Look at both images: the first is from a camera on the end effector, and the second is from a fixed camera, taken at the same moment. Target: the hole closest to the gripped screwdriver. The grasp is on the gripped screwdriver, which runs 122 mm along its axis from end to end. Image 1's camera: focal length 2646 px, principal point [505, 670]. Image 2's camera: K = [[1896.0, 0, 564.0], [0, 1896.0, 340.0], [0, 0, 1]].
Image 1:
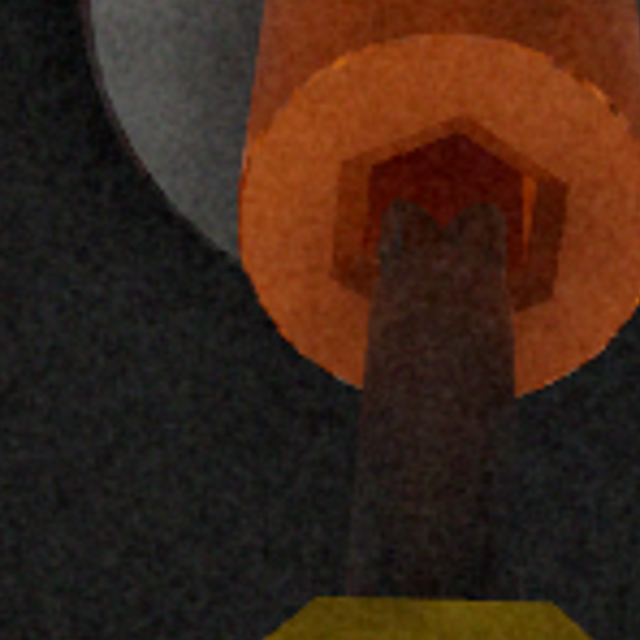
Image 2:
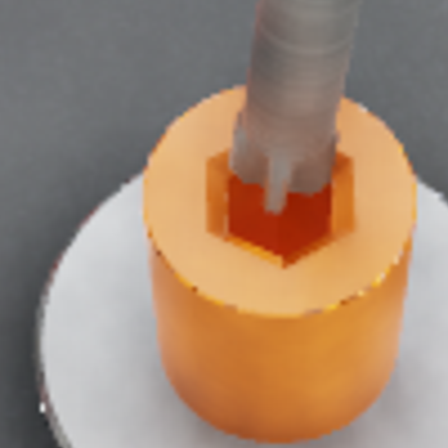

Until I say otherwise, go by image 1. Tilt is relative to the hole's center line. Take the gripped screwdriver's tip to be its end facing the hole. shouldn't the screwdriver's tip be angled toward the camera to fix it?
yes

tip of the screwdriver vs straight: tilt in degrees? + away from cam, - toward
+7°
